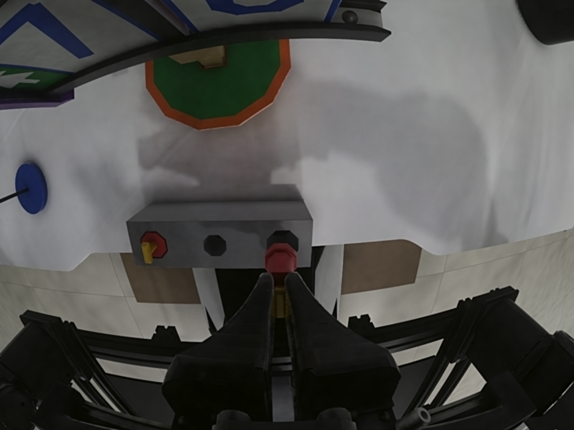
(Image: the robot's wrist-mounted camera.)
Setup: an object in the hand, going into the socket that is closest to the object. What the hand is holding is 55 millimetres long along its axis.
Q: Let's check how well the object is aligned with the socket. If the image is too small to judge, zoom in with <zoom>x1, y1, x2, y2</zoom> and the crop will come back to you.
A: <zoom>200, 190, 340, 330</zoom>
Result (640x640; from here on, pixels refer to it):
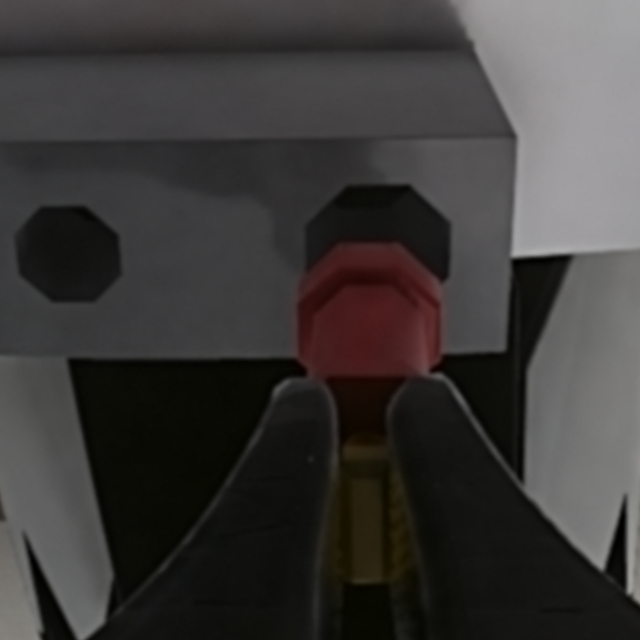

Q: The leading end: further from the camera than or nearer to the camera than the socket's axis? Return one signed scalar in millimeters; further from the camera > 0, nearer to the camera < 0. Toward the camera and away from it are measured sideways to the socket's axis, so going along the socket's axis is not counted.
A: 1.7

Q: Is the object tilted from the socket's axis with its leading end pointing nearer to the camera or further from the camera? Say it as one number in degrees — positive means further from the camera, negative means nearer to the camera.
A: 5

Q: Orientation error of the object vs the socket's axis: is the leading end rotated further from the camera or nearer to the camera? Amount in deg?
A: 5° further
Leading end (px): [369, 304]
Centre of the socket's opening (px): [378, 251]
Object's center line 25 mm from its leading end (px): [368, 388]
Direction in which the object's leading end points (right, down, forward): [-0.02, -0.25, 0.97]
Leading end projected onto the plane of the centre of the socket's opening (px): [364, 263]
